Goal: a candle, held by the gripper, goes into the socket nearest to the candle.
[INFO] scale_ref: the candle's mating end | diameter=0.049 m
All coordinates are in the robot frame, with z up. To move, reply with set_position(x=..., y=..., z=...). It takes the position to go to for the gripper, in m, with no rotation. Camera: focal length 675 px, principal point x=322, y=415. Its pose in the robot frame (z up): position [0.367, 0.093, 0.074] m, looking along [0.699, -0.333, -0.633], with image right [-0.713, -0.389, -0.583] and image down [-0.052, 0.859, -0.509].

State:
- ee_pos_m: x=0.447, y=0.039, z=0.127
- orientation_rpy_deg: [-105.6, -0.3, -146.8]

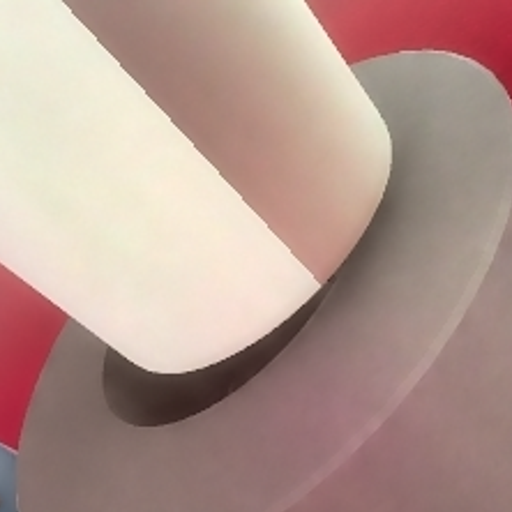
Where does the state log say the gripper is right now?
x=0.447, y=0.039, z=0.127
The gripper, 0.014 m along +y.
set_position(x=0.447, y=0.053, z=0.127)
